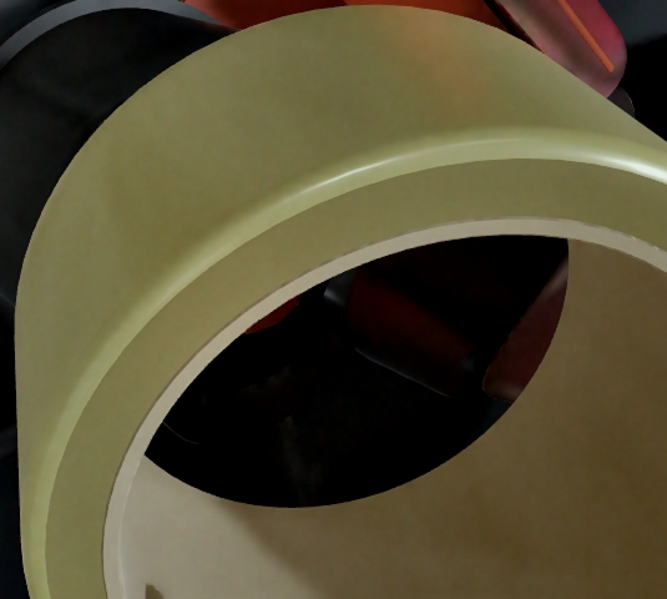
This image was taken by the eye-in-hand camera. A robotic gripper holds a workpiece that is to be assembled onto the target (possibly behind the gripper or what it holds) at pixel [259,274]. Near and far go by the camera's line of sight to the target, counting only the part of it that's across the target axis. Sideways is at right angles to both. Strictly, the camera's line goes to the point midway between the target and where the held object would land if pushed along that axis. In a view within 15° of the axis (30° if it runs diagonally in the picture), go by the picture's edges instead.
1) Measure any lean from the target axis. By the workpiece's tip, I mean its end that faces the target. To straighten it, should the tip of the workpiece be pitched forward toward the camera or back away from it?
The tip should be pitched forward toward the camera.

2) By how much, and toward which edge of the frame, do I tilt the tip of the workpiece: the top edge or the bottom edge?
19° toward the bottom edge

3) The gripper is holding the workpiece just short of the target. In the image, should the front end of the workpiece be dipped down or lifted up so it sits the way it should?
down

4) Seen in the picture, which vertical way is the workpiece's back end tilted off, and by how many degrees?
Down, 19°
